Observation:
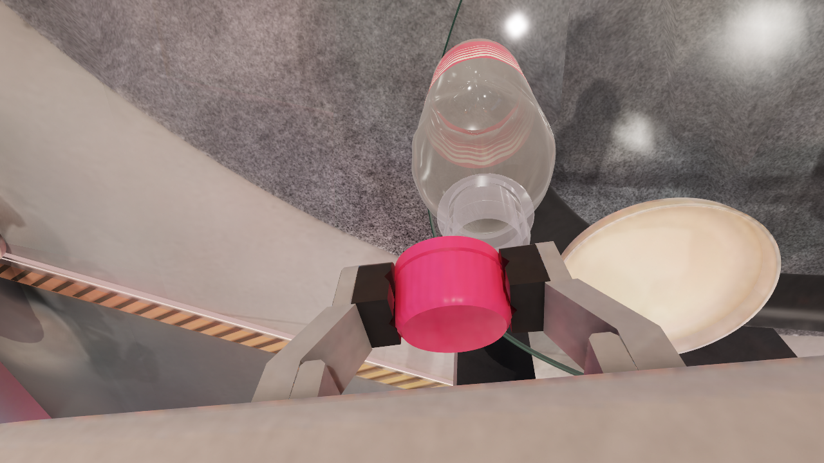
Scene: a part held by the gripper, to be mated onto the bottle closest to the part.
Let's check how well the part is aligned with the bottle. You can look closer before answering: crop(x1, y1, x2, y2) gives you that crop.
crop(290, 140, 550, 400)
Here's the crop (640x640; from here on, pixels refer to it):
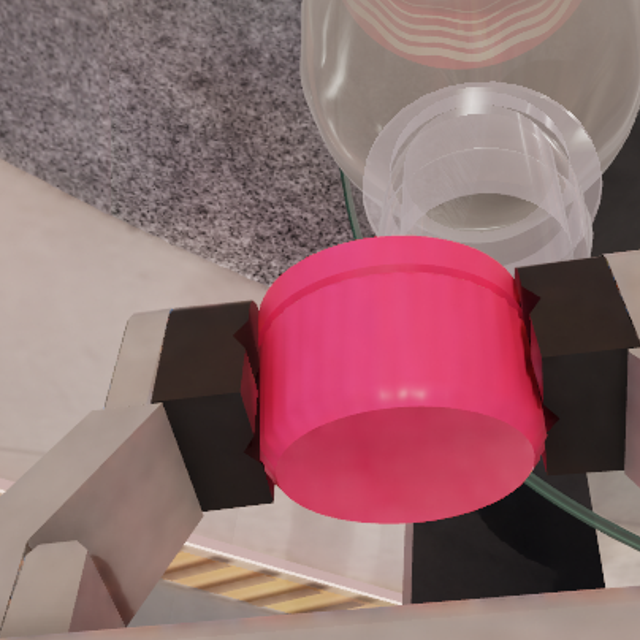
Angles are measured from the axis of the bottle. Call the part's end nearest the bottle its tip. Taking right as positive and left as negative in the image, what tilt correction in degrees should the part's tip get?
7°
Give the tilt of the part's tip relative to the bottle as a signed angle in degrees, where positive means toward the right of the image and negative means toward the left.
-7°
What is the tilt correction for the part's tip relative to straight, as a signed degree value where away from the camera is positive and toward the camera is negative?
+15°
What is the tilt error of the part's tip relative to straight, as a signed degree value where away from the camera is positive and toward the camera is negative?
-15°
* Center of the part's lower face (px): x=389, y=319
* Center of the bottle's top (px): x=484, y=266
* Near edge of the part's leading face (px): x=388, y=235
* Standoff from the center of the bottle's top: 10.0 mm
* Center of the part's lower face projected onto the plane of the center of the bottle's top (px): x=392, y=268
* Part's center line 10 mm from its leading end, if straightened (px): x=385, y=378
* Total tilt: 17 degrees
